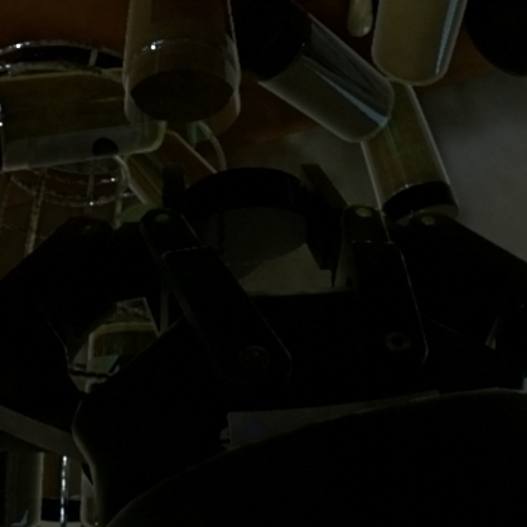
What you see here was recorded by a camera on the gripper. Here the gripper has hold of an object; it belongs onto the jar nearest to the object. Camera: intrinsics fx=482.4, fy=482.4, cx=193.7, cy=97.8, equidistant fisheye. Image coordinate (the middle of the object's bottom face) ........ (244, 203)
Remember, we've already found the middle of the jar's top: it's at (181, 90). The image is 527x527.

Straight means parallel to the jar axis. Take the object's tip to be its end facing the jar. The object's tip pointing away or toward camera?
away
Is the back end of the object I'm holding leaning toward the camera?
Yes.
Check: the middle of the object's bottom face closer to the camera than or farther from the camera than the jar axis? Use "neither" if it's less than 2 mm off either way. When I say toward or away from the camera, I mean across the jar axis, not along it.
Farther
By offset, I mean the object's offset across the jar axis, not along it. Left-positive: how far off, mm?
-19 mm
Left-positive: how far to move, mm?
19 mm
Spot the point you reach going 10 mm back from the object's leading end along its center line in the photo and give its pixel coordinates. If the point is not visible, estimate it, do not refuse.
(246, 229)
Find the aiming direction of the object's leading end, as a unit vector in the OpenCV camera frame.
[-0.01, -0.73, 0.68]
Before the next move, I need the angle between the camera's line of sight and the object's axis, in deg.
60°
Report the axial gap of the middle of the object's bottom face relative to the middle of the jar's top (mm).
37 mm
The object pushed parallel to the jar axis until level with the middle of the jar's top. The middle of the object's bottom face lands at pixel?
(234, 118)
